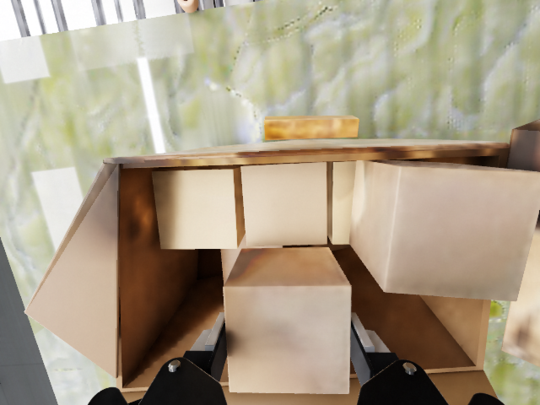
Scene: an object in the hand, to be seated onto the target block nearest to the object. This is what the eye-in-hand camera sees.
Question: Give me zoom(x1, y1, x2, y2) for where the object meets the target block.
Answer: zoom(190, 190, 390, 390)
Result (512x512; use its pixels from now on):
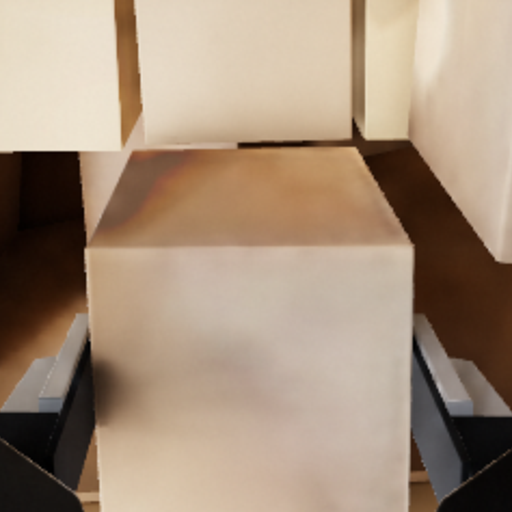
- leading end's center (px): (245, 247)
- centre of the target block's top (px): (159, 176)
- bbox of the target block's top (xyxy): [73, 100, 242, 246]
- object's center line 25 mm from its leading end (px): (247, 299)
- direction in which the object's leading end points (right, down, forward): [0.04, -0.15, 0.99]
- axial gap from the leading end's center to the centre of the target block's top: 50 mm
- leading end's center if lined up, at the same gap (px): (135, 251)
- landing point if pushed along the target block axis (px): (244, 172)

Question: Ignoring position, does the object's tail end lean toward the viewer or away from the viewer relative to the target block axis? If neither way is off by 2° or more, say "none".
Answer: toward

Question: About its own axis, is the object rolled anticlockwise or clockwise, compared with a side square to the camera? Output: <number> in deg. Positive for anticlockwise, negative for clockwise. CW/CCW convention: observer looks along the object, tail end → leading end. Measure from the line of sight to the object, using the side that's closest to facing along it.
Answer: -1

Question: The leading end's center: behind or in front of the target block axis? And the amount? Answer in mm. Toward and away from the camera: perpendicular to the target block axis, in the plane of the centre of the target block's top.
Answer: 7 mm in front

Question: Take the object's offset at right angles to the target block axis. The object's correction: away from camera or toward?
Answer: Away from the camera.

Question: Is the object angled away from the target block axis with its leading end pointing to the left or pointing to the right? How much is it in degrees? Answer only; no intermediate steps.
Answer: 0°

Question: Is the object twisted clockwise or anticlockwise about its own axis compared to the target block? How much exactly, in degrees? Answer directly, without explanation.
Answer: 1° clockwise
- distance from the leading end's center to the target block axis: 31 mm
